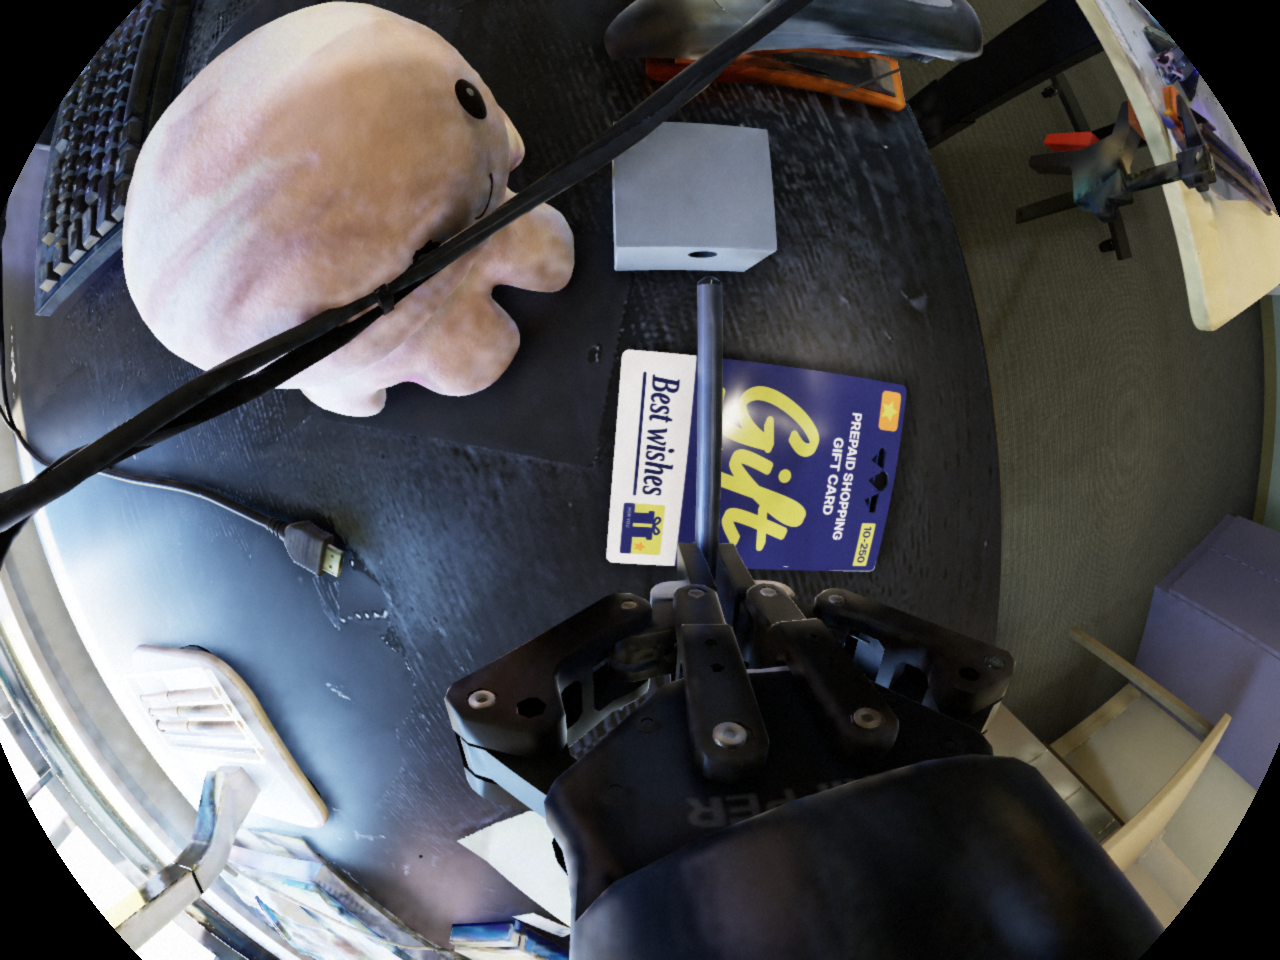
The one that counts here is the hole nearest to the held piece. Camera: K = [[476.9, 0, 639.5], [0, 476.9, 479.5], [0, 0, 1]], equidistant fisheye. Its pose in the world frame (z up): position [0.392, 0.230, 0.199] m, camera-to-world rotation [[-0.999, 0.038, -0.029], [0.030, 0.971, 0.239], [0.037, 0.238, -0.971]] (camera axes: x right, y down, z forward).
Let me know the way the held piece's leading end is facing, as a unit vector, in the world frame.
[-0.03, -1.00, -0.08]

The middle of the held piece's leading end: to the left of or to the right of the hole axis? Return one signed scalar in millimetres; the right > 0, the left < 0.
2.1

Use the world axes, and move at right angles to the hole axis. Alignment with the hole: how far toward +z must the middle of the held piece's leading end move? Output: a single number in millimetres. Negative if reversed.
-8.2

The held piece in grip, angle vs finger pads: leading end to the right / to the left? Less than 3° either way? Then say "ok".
ok

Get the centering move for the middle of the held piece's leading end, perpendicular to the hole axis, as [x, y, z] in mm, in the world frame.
[0.7, 0.0, -8.2]

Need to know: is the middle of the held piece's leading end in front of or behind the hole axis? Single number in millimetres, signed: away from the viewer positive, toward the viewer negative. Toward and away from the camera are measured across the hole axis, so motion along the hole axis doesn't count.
-8.0

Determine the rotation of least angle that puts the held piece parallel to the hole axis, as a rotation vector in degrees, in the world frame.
[-5, 0, 2]

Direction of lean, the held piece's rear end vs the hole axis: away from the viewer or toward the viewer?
toward

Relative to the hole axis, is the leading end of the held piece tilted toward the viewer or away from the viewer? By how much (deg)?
away, 5°

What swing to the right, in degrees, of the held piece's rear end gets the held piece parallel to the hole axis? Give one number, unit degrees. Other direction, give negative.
1

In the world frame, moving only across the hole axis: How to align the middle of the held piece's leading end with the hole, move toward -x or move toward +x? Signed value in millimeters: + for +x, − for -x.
0.7

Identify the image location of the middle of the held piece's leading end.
[709, 276]

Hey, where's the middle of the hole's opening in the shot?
[702, 254]

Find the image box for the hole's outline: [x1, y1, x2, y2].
[689, 251, 715, 257]

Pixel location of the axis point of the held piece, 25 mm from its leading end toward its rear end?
[710, 348]

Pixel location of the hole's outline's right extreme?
[715, 254]

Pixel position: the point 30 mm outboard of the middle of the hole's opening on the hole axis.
[705, 336]

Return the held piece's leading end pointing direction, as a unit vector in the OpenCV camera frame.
[0.00, -0.99, -0.16]

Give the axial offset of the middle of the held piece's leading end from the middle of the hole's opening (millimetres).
9.6 mm

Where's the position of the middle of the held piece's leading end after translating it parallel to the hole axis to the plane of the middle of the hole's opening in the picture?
[708, 249]

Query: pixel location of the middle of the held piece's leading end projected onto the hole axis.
[703, 280]

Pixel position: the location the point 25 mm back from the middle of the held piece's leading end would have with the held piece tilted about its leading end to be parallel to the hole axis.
[711, 348]
